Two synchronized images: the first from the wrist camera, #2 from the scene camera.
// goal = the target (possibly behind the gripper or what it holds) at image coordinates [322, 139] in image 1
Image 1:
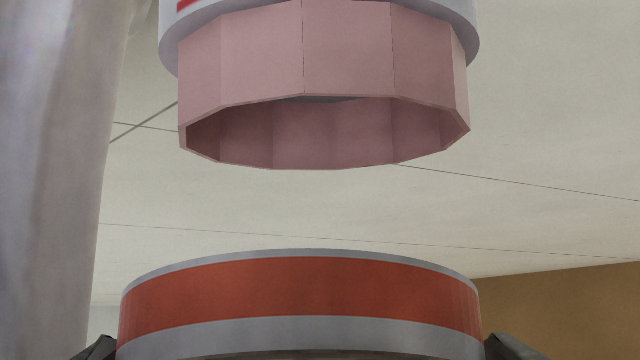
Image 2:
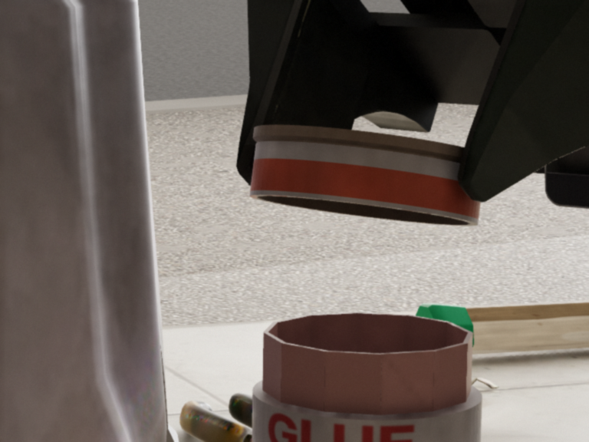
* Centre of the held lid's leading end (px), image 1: (301, 306)
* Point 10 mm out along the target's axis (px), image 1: (324, 185)
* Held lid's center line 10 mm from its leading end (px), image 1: (302, 358)
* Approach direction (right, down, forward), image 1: [-0.03, -0.98, 0.21]
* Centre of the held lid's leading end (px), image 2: (363, 210)
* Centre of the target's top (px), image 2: (368, 332)
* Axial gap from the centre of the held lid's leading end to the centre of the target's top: 34.8 mm
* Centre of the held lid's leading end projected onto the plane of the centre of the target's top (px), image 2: (360, 327)
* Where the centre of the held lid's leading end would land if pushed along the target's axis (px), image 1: (296, 134)
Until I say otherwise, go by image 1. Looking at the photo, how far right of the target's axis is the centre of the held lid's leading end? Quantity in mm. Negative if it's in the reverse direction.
-5.3
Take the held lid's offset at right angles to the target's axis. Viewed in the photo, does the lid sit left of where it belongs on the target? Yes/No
Yes
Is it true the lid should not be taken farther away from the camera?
No
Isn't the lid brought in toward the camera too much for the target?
Yes
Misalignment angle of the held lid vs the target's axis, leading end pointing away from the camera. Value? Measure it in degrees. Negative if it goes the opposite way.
13
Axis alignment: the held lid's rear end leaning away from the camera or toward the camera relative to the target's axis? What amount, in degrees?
Toward, 13°
